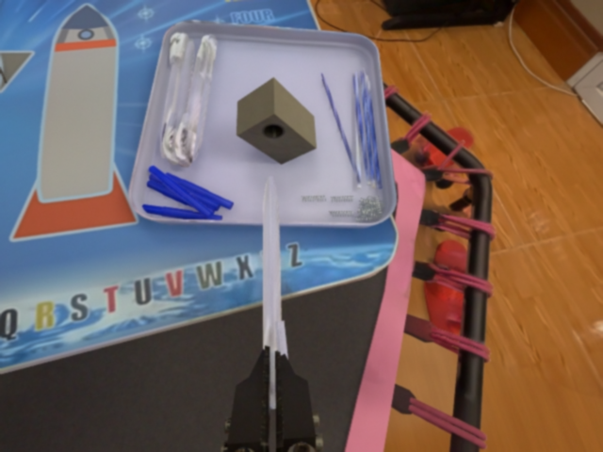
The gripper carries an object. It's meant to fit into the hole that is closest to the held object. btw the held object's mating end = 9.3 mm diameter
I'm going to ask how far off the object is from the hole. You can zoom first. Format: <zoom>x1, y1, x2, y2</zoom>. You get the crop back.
<zoom>190, 100, 350, 260</zoom>
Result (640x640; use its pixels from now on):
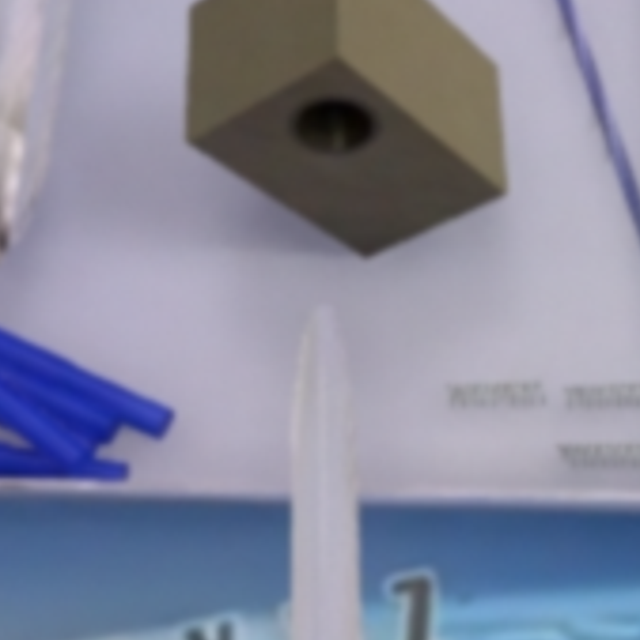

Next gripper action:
Move the object 2 mm right and 4 mm closer to the camera. Then push it straight in.
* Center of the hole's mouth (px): x=334, y=126
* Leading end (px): x=322, y=310
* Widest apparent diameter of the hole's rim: 76 px
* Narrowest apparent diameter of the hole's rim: 49 px
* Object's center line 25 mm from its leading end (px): x=324, y=455
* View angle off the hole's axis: 51.8°
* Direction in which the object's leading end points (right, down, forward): [-0.04, -0.94, 0.34]
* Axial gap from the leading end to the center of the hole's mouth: 33 mm
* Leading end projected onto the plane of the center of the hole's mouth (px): x=319, y=140
